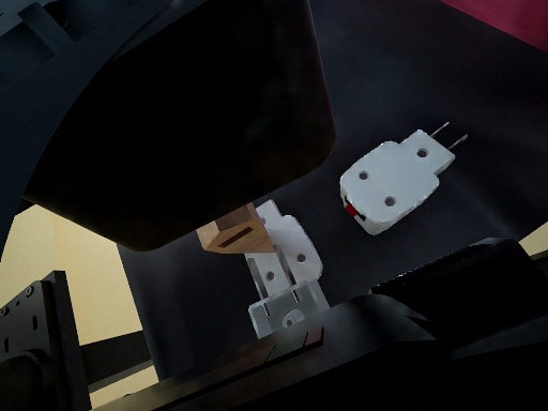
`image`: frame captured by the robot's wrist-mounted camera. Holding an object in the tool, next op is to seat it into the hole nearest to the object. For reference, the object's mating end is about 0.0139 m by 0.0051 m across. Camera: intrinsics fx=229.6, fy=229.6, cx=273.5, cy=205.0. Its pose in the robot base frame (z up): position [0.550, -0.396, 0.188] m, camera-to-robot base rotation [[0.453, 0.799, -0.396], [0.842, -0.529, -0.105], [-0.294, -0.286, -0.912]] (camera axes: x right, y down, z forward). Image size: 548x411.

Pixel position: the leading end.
(262, 251)
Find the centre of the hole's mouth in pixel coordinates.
(235, 237)
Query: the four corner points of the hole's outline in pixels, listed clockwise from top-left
(216, 246), (248, 226), (254, 229), (224, 248)
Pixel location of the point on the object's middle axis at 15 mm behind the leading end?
(277, 288)
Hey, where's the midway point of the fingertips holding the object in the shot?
(330, 371)
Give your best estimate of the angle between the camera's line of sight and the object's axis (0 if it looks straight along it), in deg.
80
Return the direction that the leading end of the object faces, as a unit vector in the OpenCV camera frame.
[-0.39, -0.86, 0.34]
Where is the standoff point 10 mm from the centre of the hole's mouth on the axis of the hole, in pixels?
(246, 260)
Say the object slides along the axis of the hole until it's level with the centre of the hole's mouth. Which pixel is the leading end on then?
(253, 233)
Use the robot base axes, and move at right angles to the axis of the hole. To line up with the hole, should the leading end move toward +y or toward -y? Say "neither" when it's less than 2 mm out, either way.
-y
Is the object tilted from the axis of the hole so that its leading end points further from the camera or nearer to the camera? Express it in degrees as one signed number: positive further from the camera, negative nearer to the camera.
-4
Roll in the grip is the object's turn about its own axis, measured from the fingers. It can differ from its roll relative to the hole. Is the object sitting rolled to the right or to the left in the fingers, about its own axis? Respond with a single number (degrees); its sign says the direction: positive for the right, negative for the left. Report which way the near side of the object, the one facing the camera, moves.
-9
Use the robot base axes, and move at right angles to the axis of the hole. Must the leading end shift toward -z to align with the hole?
no
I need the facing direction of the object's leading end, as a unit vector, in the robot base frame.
[-0.99, 0.09, 0.05]
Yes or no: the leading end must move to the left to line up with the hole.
yes
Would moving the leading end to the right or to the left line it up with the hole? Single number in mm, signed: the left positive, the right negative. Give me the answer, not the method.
7.1
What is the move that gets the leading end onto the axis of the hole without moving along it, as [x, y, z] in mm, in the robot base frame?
[0.0, -5.4, 6.8]
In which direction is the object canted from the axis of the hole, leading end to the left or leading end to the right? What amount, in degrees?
4° right
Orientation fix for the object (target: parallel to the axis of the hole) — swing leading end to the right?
no
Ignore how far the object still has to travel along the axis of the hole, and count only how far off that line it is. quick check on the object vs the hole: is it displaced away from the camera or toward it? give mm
away from the camera, 4.9 mm
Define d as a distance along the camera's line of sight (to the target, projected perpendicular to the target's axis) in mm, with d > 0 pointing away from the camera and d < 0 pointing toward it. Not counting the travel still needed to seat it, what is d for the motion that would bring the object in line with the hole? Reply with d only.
-4.9
